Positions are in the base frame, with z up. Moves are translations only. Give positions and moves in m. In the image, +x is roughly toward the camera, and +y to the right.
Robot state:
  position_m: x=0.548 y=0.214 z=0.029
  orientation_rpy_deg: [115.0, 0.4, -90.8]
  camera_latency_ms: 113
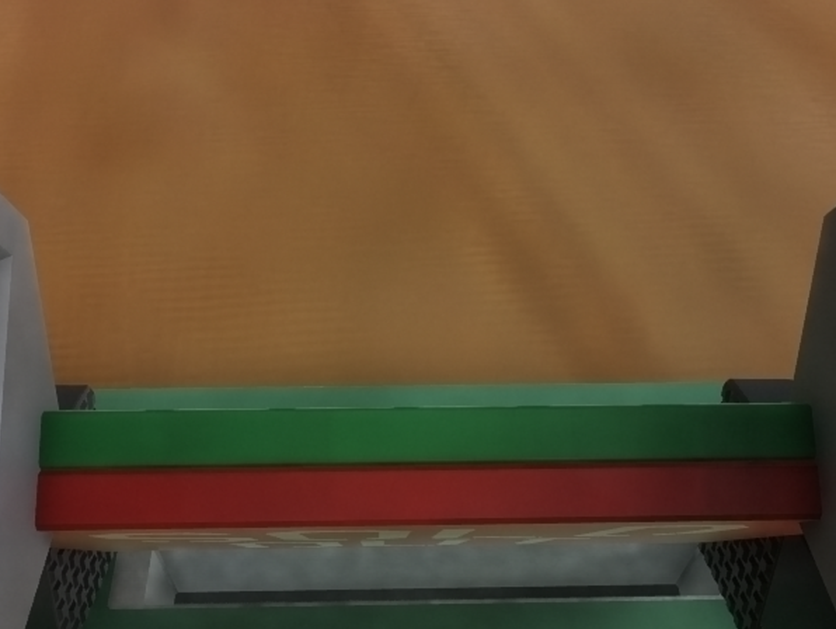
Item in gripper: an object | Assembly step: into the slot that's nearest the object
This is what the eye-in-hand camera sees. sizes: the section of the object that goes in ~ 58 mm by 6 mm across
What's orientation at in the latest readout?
[115.0, 0.4, -90.8]
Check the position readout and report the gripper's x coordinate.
0.548
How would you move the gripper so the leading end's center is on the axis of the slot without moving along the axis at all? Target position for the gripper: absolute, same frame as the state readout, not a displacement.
x=0.550 y=0.217 z=0.029
